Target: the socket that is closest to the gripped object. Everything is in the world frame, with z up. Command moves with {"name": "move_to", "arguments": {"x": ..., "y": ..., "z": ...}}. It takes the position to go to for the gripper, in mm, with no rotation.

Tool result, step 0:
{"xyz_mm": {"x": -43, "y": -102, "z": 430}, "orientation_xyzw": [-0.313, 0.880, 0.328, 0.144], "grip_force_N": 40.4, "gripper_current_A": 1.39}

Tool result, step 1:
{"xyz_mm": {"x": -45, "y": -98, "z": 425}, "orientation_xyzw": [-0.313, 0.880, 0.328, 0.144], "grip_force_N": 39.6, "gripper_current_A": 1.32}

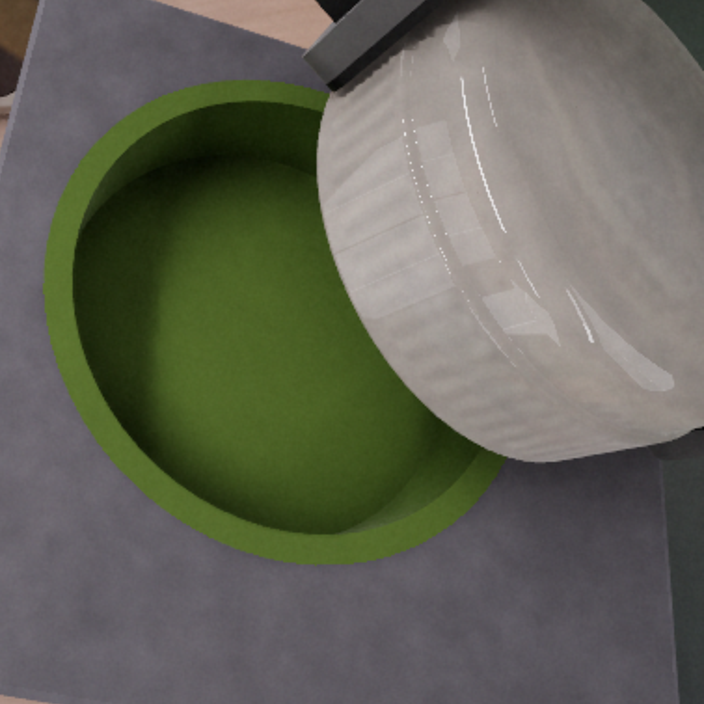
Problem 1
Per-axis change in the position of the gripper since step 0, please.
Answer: {"x": -2, "y": 4, "z": -5}
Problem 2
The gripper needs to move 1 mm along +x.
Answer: {"name": "move_to", "arguments": {"x": -44, "y": -98, "z": 425}}
